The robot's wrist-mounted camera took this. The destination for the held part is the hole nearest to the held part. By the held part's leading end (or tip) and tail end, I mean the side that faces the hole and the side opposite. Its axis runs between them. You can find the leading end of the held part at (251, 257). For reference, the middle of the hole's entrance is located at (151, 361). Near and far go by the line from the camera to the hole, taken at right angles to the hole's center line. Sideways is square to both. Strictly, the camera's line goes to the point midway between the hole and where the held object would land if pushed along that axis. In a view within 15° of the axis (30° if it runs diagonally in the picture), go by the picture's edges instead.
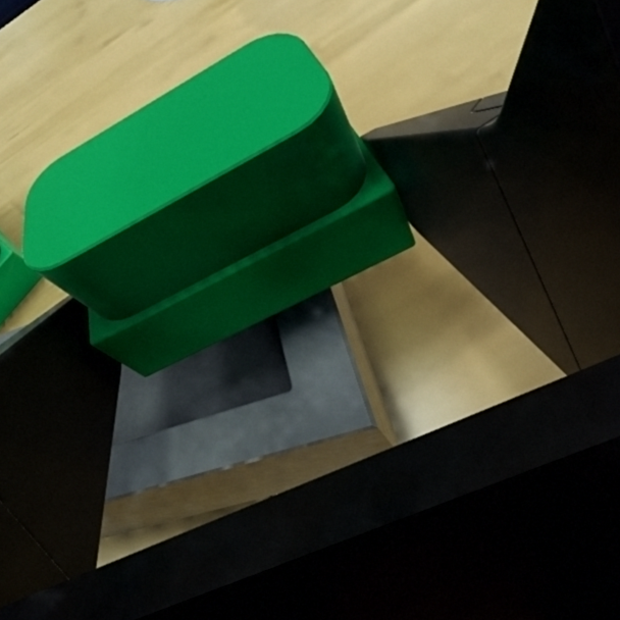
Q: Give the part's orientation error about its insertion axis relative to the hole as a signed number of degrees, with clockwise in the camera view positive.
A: -7°
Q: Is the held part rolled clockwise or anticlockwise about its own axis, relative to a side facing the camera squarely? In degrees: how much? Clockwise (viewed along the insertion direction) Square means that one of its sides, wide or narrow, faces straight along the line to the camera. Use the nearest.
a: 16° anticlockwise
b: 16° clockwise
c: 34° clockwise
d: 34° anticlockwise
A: b
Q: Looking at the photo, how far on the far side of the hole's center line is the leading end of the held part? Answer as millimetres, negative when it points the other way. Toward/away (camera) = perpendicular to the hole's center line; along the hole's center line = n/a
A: -8
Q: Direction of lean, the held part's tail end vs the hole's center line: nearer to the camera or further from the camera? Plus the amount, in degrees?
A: Further, 3°
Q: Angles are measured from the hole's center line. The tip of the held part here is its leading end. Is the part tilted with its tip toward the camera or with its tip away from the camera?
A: It's tilted 3° with its tip toward the camera.
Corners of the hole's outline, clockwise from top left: (47, 340), (261, 259), (293, 390), (35, 468)
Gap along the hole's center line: 9 mm
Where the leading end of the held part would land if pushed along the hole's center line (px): (265, 275)
